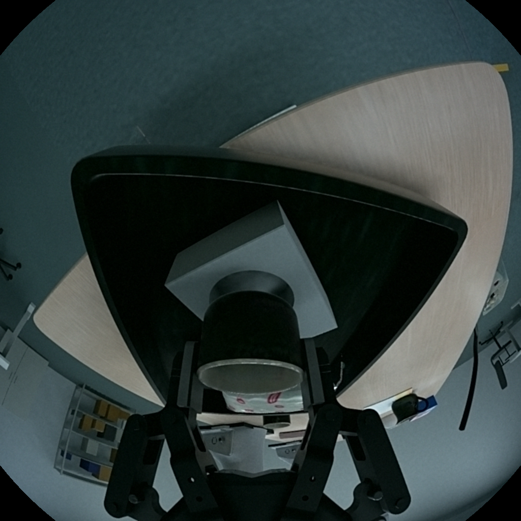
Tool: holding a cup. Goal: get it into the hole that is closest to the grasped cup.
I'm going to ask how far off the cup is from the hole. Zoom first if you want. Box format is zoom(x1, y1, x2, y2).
zoom(160, 230, 370, 440)
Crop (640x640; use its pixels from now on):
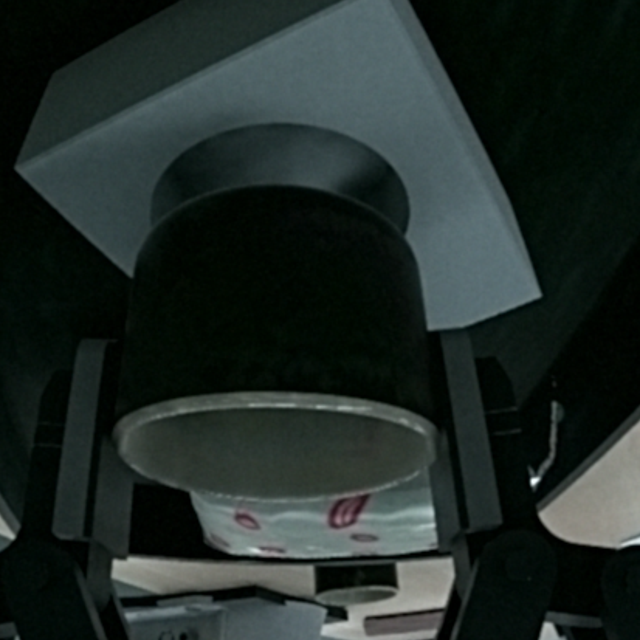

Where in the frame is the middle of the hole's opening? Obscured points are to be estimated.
[280, 224]

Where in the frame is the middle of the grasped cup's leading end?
[277, 258]

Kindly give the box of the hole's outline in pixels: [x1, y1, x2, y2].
[150, 122, 409, 302]

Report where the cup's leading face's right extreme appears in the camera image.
[401, 257]

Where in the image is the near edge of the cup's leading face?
[274, 176]

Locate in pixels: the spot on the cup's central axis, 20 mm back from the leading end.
[276, 344]

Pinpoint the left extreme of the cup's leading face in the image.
[153, 256]

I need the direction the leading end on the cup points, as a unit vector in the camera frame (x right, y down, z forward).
[-0.01, -0.67, 0.74]

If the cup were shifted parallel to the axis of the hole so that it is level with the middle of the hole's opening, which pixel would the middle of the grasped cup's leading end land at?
[276, 215]

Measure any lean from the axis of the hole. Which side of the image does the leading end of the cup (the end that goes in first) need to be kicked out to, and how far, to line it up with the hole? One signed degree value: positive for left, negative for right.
2°

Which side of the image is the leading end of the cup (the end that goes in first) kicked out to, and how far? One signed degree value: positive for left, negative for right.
-2°

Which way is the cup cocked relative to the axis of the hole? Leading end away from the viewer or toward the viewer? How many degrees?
5 degrees toward

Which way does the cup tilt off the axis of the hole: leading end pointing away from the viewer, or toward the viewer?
Toward

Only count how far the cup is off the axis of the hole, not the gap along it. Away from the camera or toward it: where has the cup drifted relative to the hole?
Toward it

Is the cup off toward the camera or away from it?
toward

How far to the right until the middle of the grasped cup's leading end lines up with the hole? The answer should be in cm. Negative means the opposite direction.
0.08

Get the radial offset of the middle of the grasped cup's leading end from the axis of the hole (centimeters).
0.30
